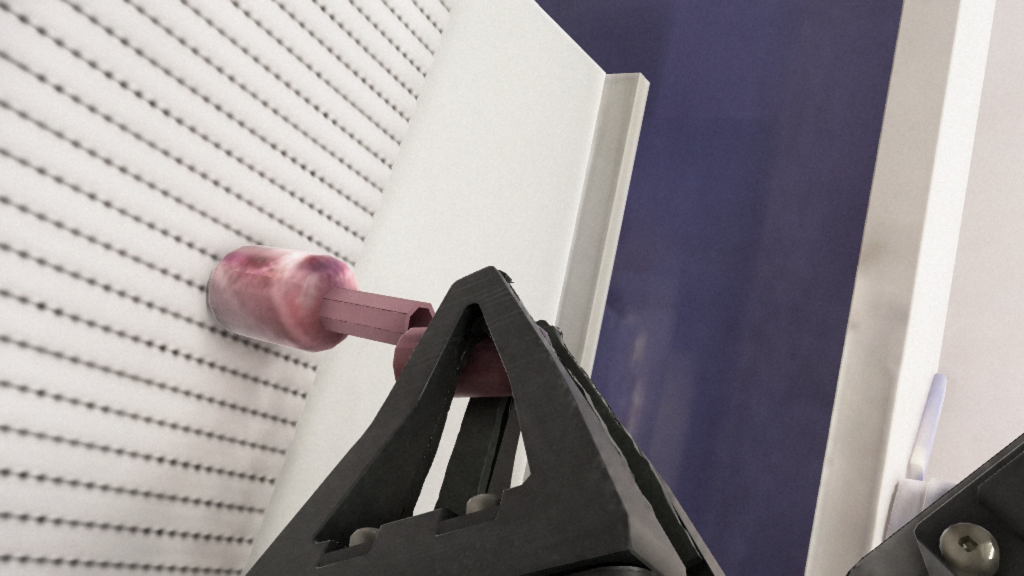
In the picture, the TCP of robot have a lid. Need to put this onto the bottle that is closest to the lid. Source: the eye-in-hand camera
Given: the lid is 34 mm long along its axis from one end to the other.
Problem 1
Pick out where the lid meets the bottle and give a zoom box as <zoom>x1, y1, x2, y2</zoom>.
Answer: <zoom>290, 260, 500, 470</zoom>
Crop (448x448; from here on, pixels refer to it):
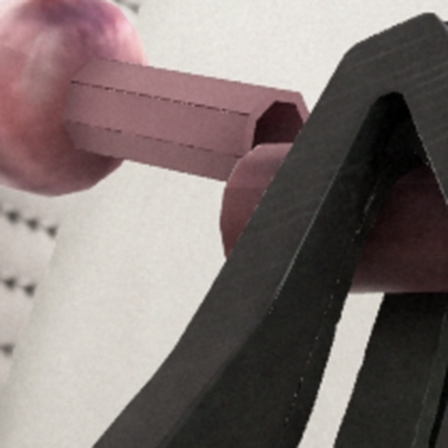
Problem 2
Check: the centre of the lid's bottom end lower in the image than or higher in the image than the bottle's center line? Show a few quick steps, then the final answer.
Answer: Leading end at (265, 219), bottle at (278, 139)
Gap along the axis ≈ 5.9 mm
Pushed straight on, it lands at (225, 209)
Its miss has a component of 79.8 px toward the bottom of the picture
Scale that way ≈ 8.94 px/mm
Offset = 79.8 / 8.94 = 8.9 mm
So: lower
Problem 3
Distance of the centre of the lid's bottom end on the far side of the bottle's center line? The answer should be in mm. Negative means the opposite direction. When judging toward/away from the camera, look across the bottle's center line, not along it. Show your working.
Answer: Leading end at (265, 219), bottle at (278, 139)
Gap along the axis ≈ 5.9 mm
Pushed straight on, it lands at (225, 209)
Its miss has a component of 36.4 px to the near side
Scale that way ≈ 5.87 px/mm
Offset = 36.4 / 5.87 = 6.2 mm
So: -6.2
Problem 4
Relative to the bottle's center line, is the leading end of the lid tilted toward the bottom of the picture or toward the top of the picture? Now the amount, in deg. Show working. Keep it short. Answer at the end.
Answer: Leading end at (265, 219)
20 mm back along its center line: (415, 215)
If it were straight, that would be at (412, 254)
The difference has a component of 38.5 px toward the top of the picture
At about 9.93 px/mm, that's 38.5 / 9.93 = 3.9 mm
Its rear end leans asin(3.9 / 20) = 11° that way, so its leading end points toward the bottom of the picture
So: down, 11 deg
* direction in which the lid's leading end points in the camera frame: [-0.84, 0.07, 0.54]
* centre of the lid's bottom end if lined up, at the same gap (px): (318, 147)
